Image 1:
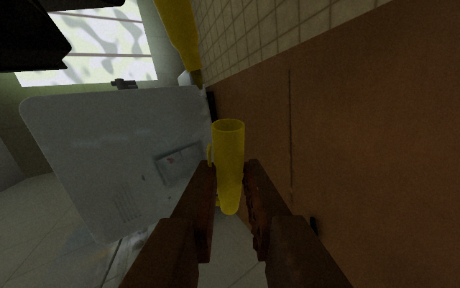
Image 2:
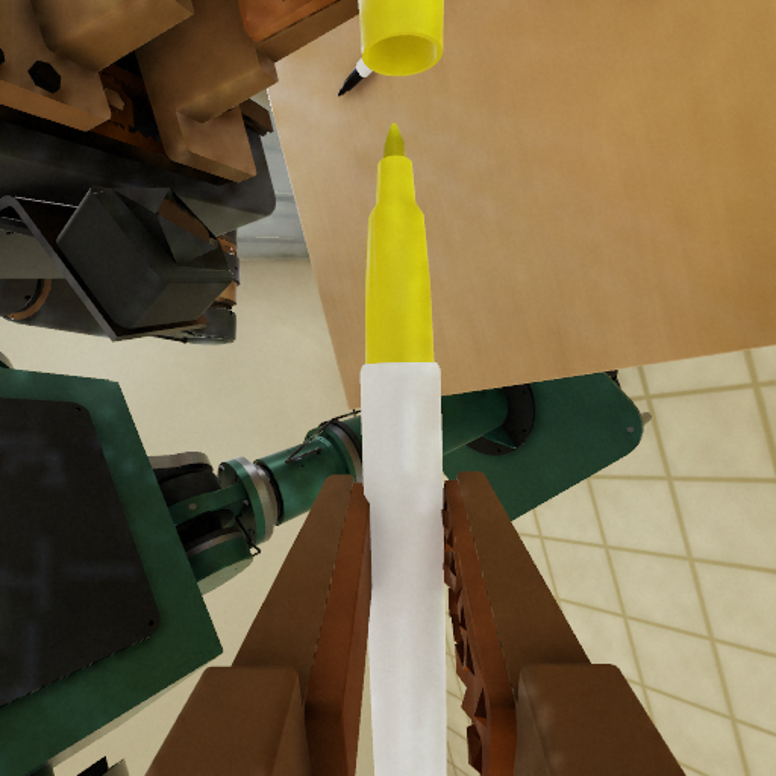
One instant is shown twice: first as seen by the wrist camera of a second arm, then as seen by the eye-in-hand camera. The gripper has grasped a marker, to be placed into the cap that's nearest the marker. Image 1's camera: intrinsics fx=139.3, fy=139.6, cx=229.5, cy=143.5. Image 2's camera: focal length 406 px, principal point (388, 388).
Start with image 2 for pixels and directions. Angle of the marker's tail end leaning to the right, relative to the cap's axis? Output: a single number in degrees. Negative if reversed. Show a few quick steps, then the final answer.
Leading end at (393, 125)
50 mm back along its center line: (402, 456)
If it were straight, that would be at (403, 437)
The difference has a component of 1.1 px to the left
At about 6.03 px/mm, that's 1.1 / 6.03 = 0.2 mm
Its tail end leans asin(0.2 / 50) = 0° that way
Final answer: 0
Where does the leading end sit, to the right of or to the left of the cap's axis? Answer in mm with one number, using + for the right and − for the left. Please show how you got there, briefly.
Leading end at (393, 125), cap at (402, 56)
Gap along the axis ≈ 13.0 mm
Pushed straight in, it lands at (390, 22)
Its miss has a component of 10.6 px to the left
Scale that way ≈ 6.53 px/mm
Offset = 10.6 / 6.53 = 1.6 mm
Final answer: -1.6
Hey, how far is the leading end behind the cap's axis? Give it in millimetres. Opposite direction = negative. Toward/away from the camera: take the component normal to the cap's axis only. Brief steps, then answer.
Image 2: leading end at (393, 125), cap at (402, 56)
Image 1: leading end at (201, 89), cap at (227, 124)
Let g be the gap along the axis, d the offset away from image 2's camera, and s the offset to the right in image 2
s ≈ -1.6 mm
In image 2 it looks 8.0 mm out along the axis: 0.91 g + 0.42 d = 8.0
In image 1 it looks -9.1 mm across the axis (right is positive): 0.96 d + 0.26 s = -9.1
Solving: g = 13.0 mm, d = -9.0 mm
Final answer: -9.0
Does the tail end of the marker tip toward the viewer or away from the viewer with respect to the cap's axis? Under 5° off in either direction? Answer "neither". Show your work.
If it were straight, the marker would be seen about 71° from end-on
It's seen about 58° from end-on
Its tail end leans 71 - 58 = 13° toward the viewer, so its leading end points away from the viewer
Final answer: toward
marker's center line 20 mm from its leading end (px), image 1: (177, 15)
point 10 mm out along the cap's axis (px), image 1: (227, 98)
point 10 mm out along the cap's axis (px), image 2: (403, 124)
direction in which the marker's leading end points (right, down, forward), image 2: [-0.03, -1.00, -0.01]
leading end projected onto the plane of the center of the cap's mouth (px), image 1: (204, 124)
